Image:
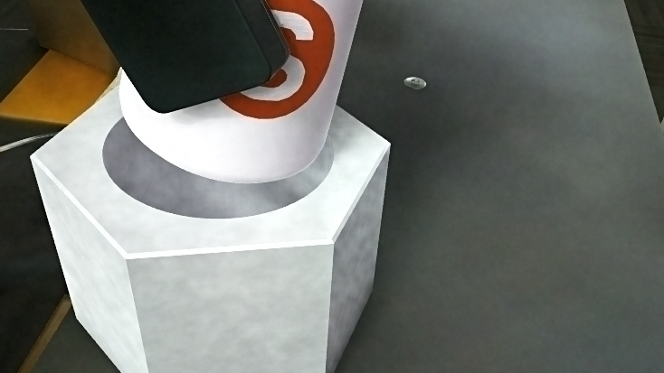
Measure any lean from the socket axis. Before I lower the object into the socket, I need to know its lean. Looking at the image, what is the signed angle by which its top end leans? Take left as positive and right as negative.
-13°

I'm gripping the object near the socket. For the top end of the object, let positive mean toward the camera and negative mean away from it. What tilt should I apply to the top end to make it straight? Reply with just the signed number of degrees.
-4

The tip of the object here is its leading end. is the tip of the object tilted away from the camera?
yes

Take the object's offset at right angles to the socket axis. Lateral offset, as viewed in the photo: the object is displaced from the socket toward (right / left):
Right

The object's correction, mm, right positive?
-1 mm

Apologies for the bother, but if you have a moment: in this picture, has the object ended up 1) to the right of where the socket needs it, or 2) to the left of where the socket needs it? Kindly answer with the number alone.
1

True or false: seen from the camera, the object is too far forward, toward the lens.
False

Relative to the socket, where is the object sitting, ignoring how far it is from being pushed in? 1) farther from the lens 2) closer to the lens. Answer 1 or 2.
1

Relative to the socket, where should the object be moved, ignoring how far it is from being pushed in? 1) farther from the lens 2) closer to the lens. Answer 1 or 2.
2
